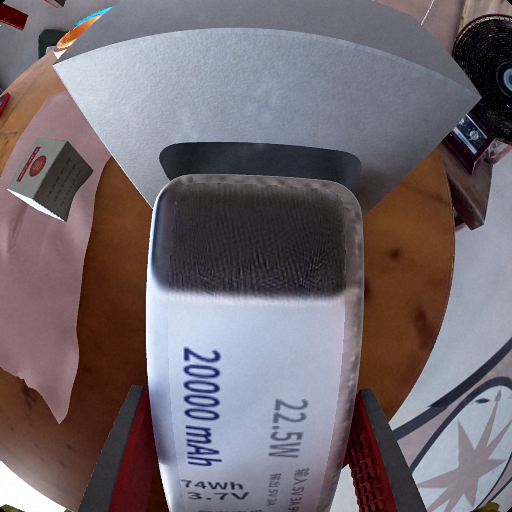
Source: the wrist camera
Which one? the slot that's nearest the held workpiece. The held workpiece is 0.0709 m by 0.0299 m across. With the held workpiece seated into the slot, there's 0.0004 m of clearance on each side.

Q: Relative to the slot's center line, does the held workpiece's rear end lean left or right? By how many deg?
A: 0 degrees
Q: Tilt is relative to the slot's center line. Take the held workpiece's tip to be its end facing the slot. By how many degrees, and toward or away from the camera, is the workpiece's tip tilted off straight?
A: 8 degrees, toward the camera.
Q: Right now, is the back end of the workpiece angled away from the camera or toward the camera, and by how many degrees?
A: Away from the camera, 8 degrees
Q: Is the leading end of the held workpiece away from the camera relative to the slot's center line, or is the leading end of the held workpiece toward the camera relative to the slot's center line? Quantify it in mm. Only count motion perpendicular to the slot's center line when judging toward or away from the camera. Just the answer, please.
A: 3 mm away
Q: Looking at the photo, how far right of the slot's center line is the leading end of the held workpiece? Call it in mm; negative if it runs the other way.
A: 0
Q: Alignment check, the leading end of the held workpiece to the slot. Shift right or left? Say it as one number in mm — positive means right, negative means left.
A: 0
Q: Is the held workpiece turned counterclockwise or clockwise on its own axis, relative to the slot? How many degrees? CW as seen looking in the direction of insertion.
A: 0 degrees
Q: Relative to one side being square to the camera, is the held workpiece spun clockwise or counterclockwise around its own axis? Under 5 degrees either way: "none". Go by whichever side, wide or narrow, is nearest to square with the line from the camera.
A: none
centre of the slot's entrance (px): [260, 170]
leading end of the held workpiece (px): [259, 185]
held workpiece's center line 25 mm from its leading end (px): [257, 254]
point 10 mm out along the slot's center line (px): [260, 194]
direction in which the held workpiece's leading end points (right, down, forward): [0.03, -0.99, 0.12]
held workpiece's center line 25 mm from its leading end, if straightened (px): [257, 252]
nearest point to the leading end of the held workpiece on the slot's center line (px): [260, 181]
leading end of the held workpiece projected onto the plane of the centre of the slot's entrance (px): [259, 174]
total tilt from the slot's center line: 8 degrees
